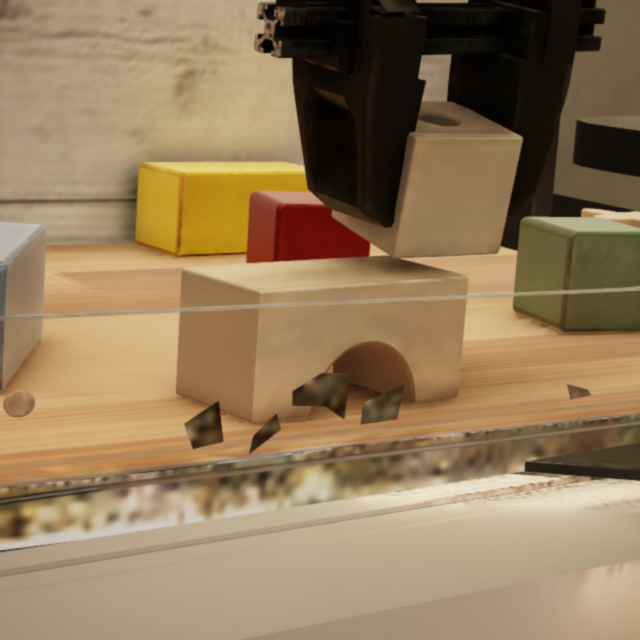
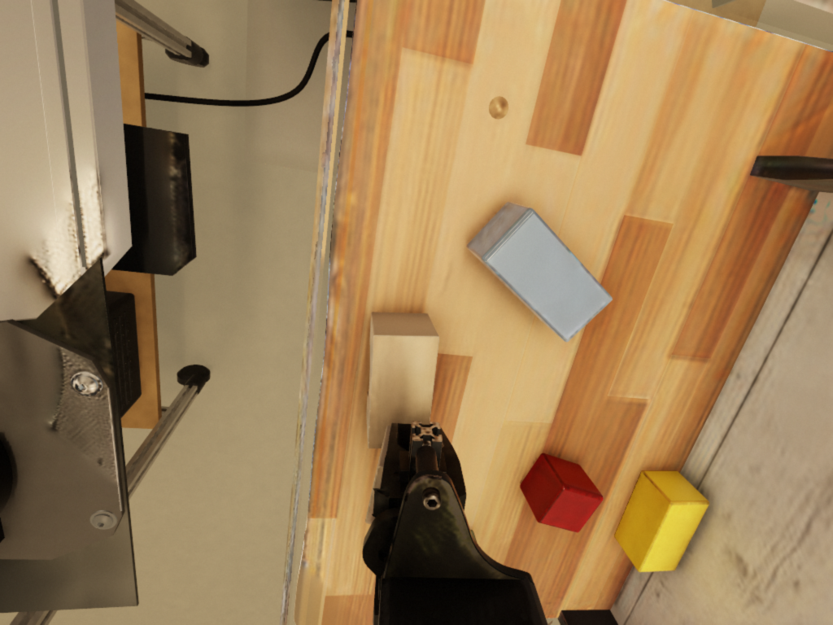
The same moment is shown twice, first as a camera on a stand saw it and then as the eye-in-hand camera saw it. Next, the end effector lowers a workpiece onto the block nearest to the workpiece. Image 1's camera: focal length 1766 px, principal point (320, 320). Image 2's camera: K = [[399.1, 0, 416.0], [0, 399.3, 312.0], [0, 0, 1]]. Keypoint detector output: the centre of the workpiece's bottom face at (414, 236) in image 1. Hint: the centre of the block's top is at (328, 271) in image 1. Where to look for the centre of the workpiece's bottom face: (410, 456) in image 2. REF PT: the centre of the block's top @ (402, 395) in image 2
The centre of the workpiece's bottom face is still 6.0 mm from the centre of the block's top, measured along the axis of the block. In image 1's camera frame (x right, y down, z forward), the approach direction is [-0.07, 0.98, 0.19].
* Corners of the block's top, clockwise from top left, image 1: (179, 266), (387, 254), (472, 275), (260, 290)
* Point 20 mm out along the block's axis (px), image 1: (335, 182)
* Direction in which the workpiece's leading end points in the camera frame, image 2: [0.04, -0.31, 0.95]
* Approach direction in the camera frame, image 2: [-0.15, -0.36, 0.92]
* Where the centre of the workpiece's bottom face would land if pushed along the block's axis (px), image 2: (408, 448)
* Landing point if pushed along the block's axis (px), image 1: (412, 260)
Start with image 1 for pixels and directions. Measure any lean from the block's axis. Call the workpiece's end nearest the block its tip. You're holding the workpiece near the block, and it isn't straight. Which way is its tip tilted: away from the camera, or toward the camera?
away
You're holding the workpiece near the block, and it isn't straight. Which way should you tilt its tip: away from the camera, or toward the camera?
toward
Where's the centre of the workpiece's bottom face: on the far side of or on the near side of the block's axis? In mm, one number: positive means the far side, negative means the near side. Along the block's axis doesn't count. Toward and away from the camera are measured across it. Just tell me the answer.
24.2
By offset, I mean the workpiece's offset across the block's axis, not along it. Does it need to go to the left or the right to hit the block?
left
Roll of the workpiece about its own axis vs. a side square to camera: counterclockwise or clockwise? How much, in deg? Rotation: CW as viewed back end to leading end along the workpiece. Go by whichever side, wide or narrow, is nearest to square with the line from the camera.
36° counterclockwise
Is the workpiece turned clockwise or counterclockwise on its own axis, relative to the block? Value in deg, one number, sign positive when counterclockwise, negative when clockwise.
-8
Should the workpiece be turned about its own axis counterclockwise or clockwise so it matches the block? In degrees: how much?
8° counterclockwise
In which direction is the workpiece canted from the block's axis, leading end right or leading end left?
Left
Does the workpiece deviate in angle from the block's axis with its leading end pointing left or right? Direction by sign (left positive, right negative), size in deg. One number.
5
